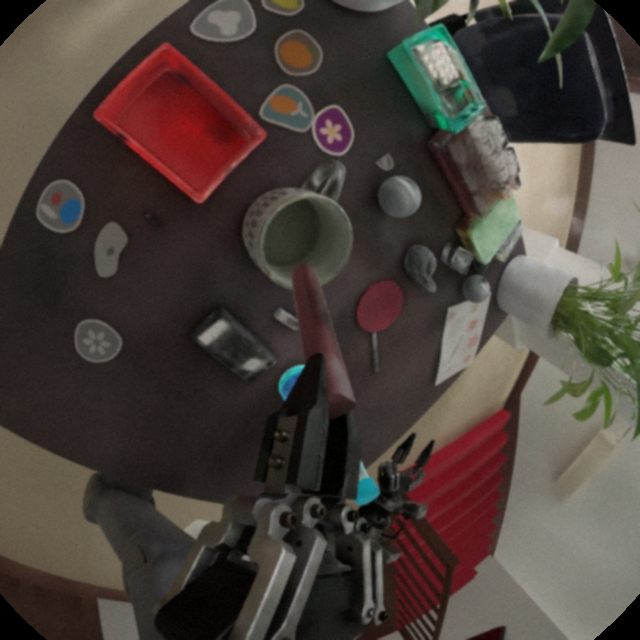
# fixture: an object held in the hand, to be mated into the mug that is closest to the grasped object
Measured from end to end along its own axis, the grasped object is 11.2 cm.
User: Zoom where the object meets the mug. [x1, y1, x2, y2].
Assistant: [160, 150, 440, 430]
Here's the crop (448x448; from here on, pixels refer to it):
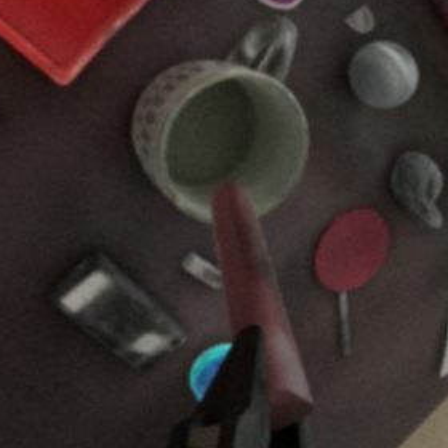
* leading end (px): (230, 198)
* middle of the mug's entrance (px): (238, 151)
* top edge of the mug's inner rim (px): (237, 76)
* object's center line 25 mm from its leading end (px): (237, 229)
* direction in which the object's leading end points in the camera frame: [-0.16, -0.61, 0.77]
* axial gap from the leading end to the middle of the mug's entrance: 65.3 mm
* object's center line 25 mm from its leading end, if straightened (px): (252, 219)
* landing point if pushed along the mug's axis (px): (189, 162)

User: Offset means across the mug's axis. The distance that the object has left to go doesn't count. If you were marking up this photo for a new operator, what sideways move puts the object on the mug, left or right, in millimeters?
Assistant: Right, 29.7 mm

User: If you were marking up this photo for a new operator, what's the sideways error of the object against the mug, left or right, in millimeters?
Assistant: Left, 29.7 mm

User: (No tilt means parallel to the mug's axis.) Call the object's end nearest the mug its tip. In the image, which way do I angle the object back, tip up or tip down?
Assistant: Tip down

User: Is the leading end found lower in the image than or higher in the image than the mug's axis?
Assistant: lower

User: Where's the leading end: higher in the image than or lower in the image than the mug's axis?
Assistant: lower
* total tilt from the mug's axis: 17°
